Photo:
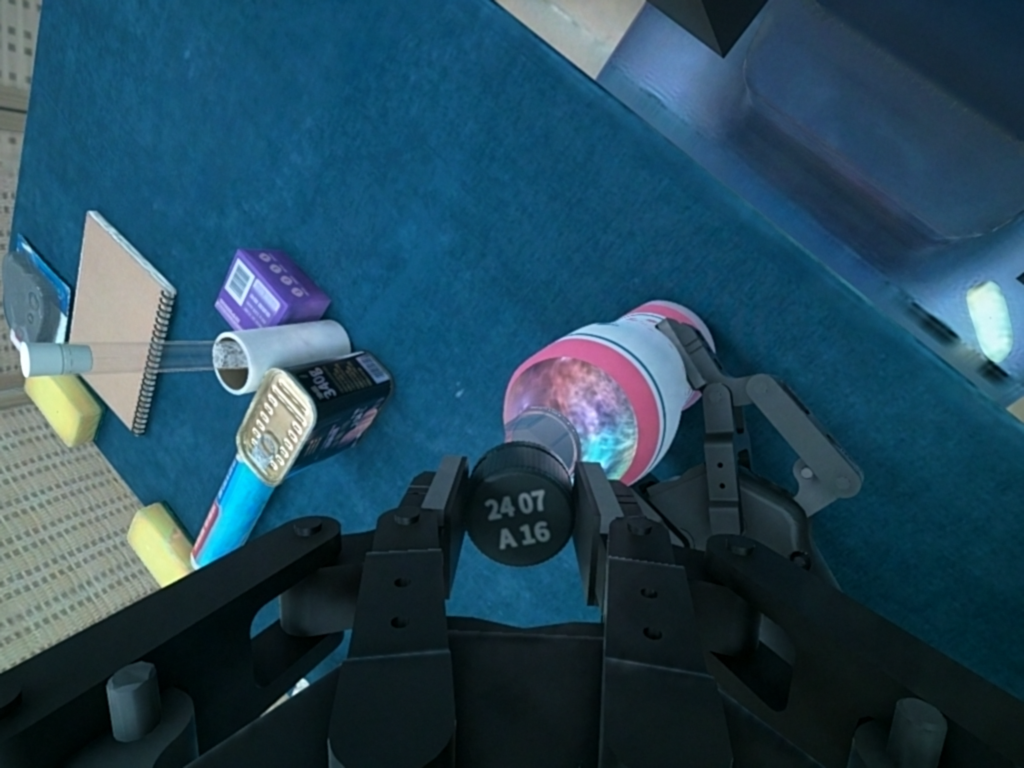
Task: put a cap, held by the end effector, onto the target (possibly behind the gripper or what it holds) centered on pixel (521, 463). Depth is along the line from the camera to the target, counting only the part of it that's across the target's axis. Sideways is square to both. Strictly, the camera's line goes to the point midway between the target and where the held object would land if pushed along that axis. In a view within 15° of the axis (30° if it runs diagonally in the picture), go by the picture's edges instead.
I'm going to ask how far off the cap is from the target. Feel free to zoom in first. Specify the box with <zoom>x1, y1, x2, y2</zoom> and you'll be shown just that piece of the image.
<zoom>430, 380, 600, 550</zoom>
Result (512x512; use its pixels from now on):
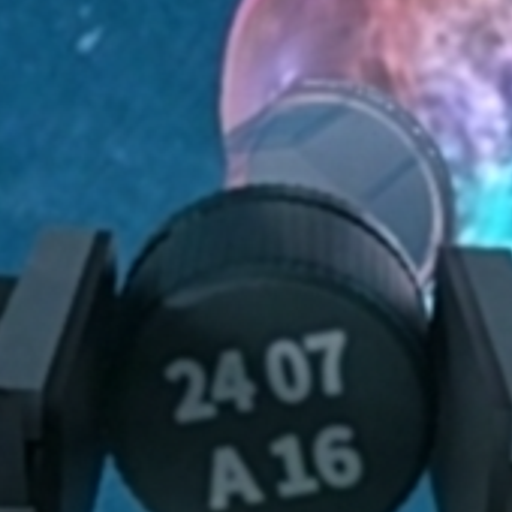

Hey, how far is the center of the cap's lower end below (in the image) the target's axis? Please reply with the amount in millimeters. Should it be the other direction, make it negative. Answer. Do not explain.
+6

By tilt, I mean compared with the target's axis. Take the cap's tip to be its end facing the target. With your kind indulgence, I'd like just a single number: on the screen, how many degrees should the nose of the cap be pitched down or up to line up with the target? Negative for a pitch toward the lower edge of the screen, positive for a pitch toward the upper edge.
-18°

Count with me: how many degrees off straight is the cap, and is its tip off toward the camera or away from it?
19 degrees, away from the camera.

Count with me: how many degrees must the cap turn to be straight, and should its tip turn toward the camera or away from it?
19 degrees, toward the camera.

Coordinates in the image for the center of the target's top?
(275, 250)

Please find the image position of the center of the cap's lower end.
(271, 328)

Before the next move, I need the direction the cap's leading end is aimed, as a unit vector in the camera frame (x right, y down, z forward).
[0.02, -0.25, 0.97]

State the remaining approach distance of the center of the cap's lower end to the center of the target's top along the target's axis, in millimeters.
7 mm
